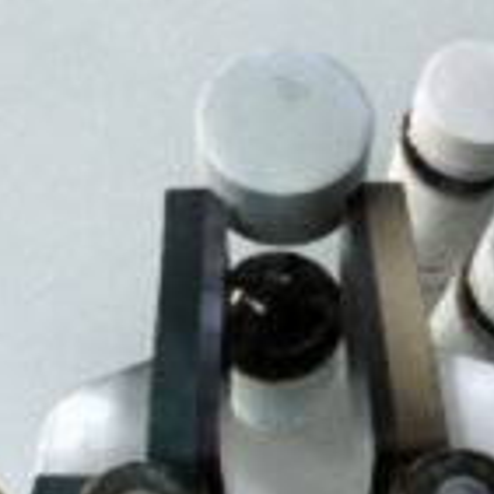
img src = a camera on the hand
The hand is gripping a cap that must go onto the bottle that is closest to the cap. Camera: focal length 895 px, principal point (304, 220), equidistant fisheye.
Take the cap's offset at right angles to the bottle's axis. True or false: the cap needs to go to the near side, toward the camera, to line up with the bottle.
True
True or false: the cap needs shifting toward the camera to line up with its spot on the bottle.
True
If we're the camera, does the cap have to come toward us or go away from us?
toward us
